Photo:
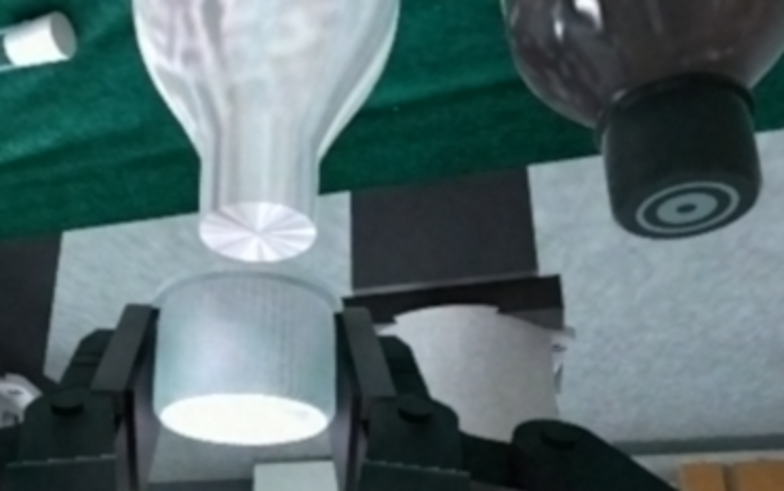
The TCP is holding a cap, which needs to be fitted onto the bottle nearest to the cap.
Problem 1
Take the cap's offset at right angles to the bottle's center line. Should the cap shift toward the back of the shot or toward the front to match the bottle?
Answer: Toward the back

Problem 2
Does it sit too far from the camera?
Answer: No.

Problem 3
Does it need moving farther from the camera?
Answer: Yes.

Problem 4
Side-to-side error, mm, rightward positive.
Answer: -1 mm
